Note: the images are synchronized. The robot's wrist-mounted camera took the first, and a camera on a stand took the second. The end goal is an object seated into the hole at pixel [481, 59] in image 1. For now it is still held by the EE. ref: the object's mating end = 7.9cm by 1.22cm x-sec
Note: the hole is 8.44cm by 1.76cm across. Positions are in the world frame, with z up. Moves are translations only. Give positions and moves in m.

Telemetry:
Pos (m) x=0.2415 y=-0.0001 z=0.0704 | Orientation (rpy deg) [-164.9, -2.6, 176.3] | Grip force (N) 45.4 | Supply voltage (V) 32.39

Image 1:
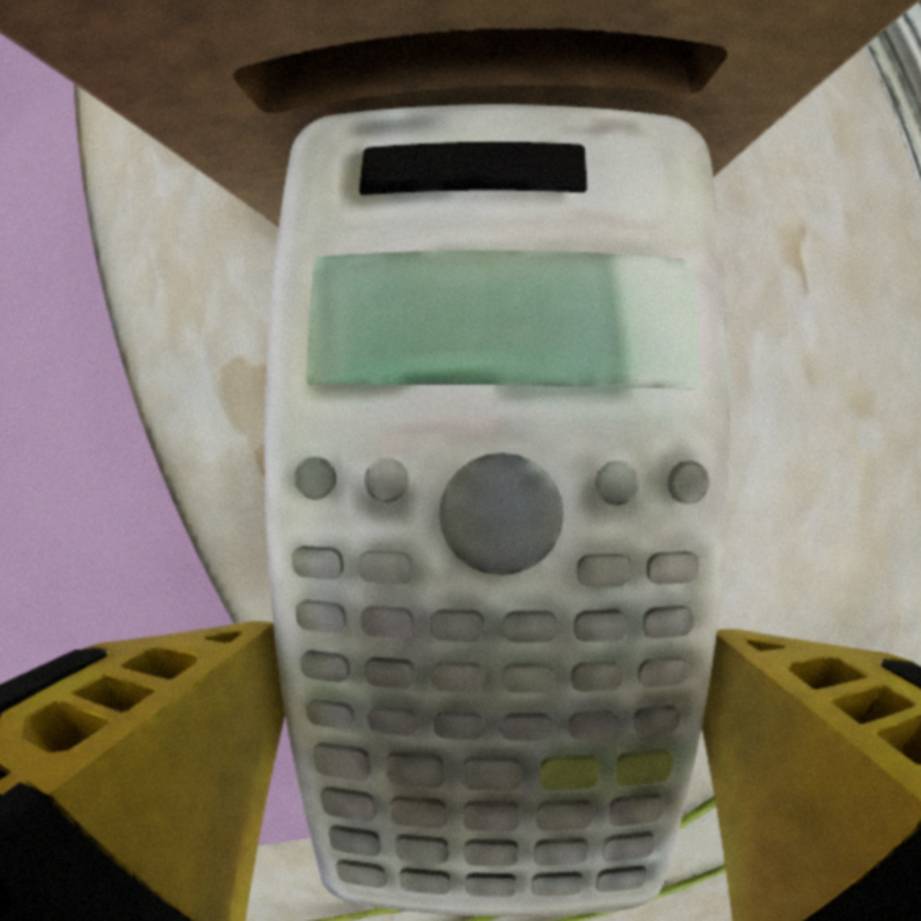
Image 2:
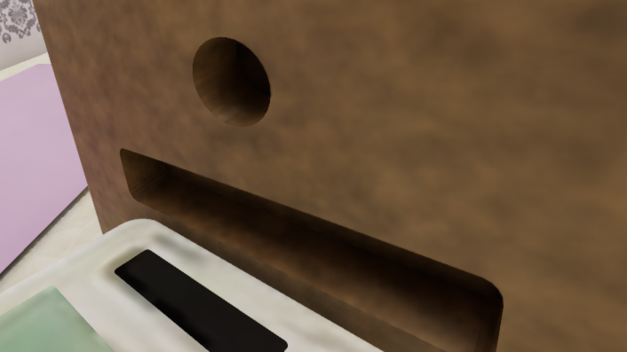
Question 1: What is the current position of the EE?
x=0.2415 y=-0.0001 z=0.0704
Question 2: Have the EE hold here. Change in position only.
x=0.0000 y=0.0000 z=0.0000
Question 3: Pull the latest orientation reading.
[-164.9, -2.6, 176.3]
